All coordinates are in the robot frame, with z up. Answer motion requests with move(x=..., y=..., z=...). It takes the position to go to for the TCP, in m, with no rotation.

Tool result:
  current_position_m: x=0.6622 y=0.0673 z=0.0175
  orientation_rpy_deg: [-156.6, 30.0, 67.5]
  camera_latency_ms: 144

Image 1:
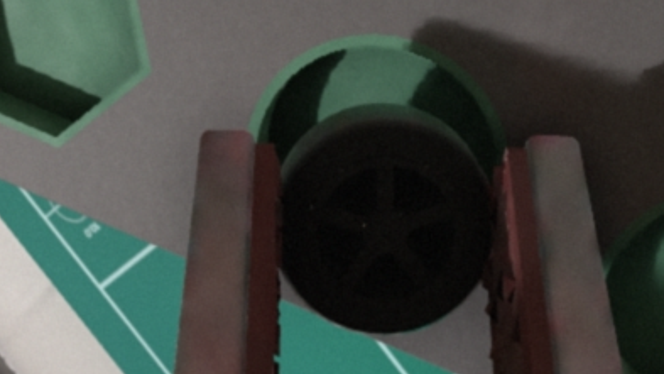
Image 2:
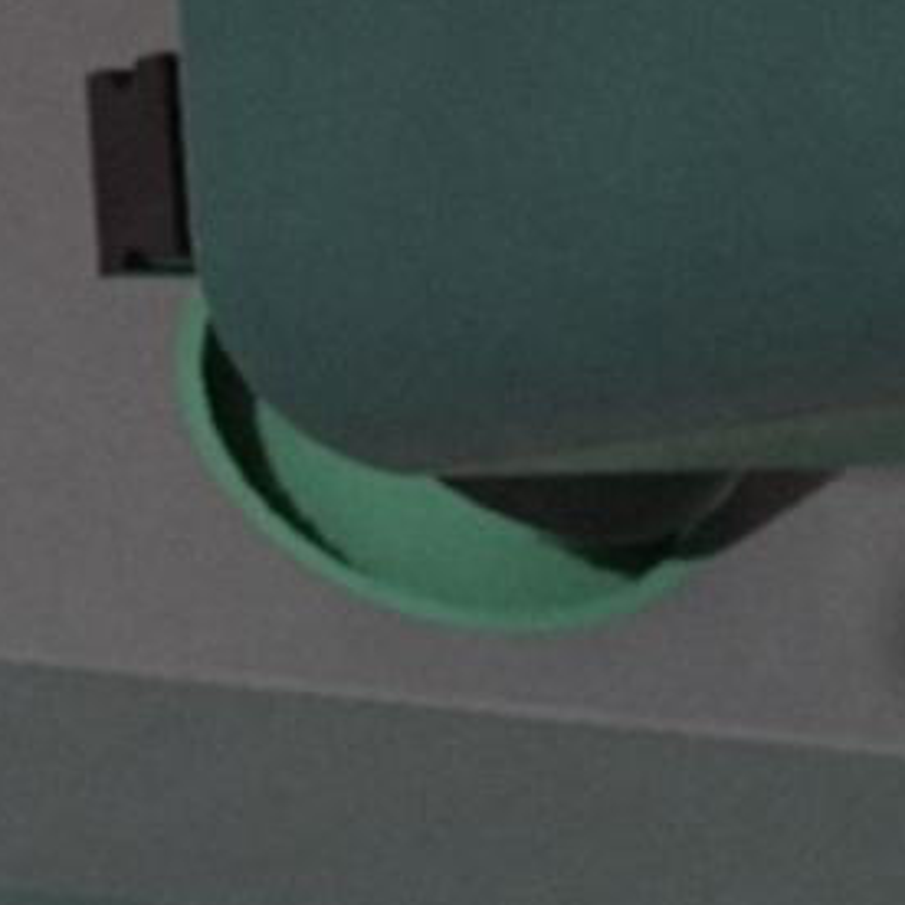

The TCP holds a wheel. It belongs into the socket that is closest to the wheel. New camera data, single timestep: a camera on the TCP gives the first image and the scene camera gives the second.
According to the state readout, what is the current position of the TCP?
x=0.6622 y=0.0673 z=0.0175
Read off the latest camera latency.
144 ms
